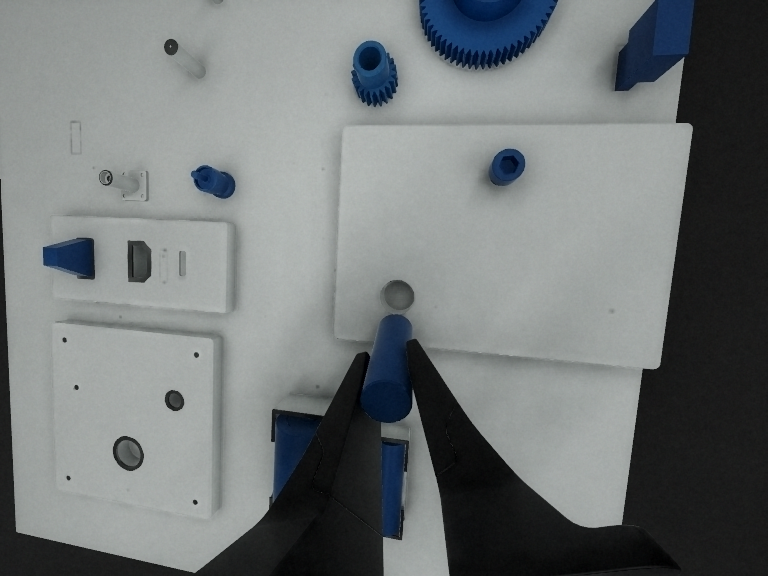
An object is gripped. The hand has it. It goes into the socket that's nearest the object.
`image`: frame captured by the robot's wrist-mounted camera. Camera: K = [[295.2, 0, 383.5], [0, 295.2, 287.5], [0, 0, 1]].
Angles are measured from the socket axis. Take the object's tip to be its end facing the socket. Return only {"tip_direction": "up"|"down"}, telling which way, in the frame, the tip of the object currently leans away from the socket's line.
{"tip_direction": "up"}
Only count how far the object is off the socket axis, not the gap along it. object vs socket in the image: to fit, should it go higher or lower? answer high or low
high
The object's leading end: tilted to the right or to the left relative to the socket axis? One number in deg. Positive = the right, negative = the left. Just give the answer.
-2.5
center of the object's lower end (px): (395, 329)
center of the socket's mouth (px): (397, 297)
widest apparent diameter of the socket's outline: 34 px
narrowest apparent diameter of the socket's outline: 33 px
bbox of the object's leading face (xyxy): [378, 313, 412, 344]
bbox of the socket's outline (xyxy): [380, 280, 414, 314]
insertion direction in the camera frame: [0.15, -0.07, 0.99]
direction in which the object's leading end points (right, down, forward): [0.10, -0.31, 0.94]
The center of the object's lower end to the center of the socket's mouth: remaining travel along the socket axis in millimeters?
Unclear when looking along the axis: about 0 to 13 mm. A look from the side would settle it.
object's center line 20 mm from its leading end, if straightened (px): (389, 339)
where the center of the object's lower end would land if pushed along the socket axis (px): (397, 325)
